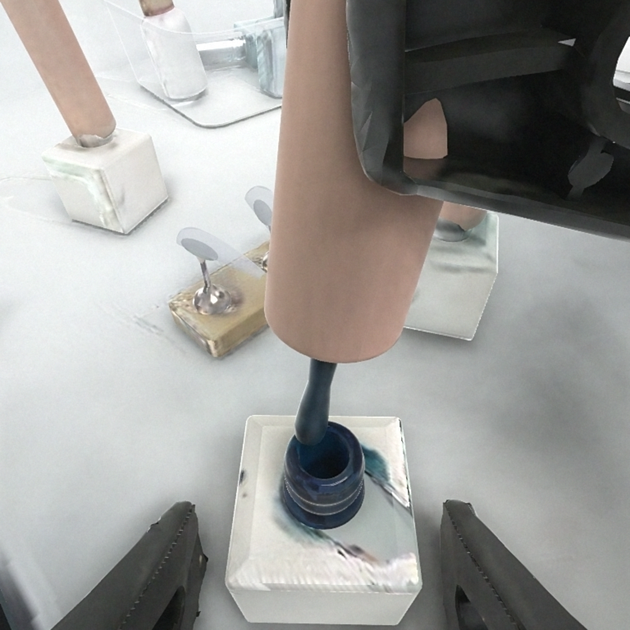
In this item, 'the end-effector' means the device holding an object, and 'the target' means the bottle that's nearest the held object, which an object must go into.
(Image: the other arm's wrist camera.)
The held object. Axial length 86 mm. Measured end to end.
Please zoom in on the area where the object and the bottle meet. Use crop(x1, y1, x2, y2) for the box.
crop(170, 300, 430, 560)
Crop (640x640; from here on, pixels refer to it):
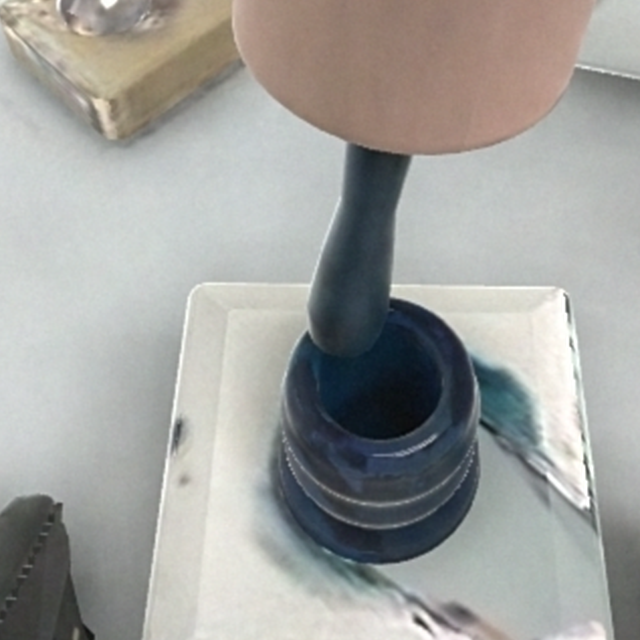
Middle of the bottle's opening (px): [380, 373]
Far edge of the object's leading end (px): [341, 303]
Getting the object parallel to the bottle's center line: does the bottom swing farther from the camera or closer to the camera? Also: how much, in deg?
4 degrees farther
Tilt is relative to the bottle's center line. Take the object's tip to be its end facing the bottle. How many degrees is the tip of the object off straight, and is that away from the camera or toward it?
4°, toward the camera
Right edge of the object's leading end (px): [378, 337]
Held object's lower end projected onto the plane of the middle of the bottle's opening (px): [342, 343]
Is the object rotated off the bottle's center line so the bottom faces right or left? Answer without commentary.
Left
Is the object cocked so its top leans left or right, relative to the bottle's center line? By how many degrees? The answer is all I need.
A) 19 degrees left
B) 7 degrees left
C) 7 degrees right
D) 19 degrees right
C
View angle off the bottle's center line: 26 degrees
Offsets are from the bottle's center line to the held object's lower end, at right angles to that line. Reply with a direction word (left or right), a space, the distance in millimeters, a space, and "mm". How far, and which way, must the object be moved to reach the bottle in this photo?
right 2.3 mm
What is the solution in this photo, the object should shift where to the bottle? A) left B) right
B
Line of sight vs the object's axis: 33 degrees
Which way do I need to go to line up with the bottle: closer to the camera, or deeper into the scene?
Closer to the camera.
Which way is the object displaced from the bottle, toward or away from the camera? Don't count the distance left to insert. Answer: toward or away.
away
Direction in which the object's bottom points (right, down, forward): [-0.12, 0.73, 0.67]
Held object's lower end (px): [341, 335]
